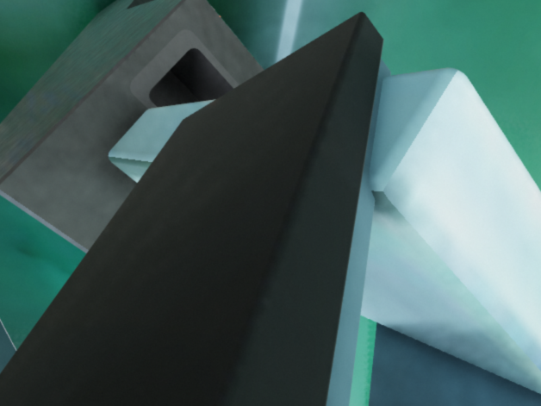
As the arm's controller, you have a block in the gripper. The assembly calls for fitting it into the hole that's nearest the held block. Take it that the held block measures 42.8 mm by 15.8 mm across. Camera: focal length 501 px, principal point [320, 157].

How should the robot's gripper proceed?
Swing the block's back end 4.9° down in the image and 2.8° away from the camera, pivoting on its leading end. Shift the block 16.7 mm up in the image and 7.8 mm away from the camera. Then push it straight in.
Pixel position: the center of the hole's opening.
[229, 131]
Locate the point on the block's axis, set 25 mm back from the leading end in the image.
[240, 197]
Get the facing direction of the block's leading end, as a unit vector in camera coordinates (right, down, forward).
[-0.59, -0.04, 0.80]
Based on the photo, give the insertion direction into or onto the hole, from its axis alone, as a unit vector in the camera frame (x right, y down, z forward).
[-0.61, -0.13, 0.78]
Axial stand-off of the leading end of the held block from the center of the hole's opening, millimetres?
5.7 mm
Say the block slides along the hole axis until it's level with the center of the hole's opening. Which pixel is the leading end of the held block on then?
[184, 183]
